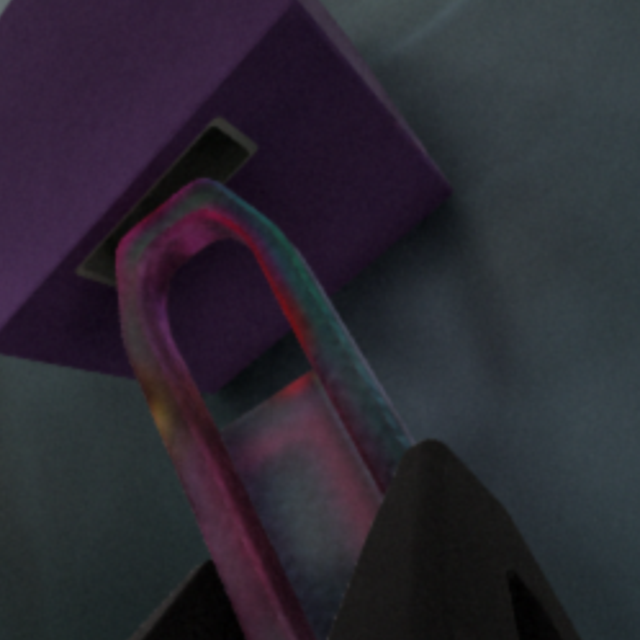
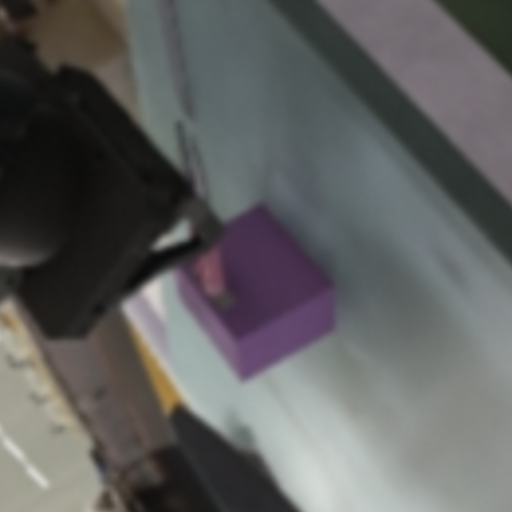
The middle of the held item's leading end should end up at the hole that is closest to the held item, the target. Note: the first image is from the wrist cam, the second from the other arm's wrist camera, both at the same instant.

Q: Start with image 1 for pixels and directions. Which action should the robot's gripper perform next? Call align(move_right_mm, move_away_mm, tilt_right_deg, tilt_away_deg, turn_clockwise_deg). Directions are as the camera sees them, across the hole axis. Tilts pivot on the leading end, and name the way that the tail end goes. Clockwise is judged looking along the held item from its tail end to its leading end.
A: align(-0.4, -0.3, 0, 0, -11)
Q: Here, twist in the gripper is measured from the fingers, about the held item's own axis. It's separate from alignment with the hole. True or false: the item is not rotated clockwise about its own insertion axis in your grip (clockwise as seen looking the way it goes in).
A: False
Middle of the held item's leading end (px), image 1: (170, 218)
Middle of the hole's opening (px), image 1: (164, 211)
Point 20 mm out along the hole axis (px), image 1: (221, 325)
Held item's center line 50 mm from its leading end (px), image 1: (331, 535)
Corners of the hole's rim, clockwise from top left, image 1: (212, 123), (251, 153), (124, 283), (80, 267)
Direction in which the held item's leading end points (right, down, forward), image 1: [-0.44, -0.85, 0.30]
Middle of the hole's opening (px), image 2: (211, 285)
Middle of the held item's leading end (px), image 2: (211, 283)
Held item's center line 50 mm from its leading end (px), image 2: (198, 219)
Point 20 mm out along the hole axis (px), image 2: (206, 261)
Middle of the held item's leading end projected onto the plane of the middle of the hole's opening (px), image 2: (211, 284)
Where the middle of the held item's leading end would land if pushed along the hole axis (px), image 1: (167, 211)
